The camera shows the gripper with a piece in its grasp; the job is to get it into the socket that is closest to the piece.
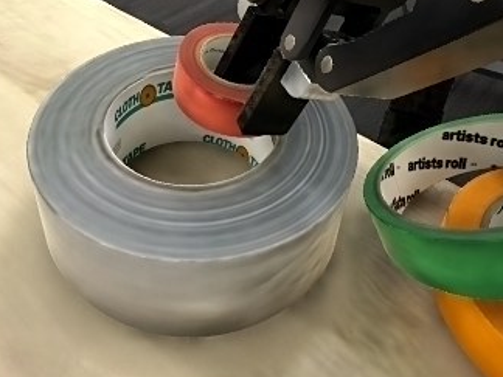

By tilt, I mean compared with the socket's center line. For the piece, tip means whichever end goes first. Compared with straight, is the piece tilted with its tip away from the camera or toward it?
It's tilted with its tip away from the camera.
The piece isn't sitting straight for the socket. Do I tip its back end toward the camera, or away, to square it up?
Away
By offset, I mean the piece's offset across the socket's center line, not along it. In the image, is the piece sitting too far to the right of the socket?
Yes
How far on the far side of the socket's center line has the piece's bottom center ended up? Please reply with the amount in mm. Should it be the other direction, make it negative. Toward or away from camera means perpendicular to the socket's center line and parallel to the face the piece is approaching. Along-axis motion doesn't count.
8.8
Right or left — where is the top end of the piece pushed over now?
It is pushed over to the right.
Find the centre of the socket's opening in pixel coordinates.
(192, 119)
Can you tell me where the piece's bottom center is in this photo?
(232, 92)
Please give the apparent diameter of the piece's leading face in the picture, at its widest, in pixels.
124 px
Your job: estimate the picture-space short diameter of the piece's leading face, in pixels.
81 px
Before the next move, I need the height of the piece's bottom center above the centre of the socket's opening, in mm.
9.1 mm
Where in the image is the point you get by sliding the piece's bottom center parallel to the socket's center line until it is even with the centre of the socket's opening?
(231, 108)
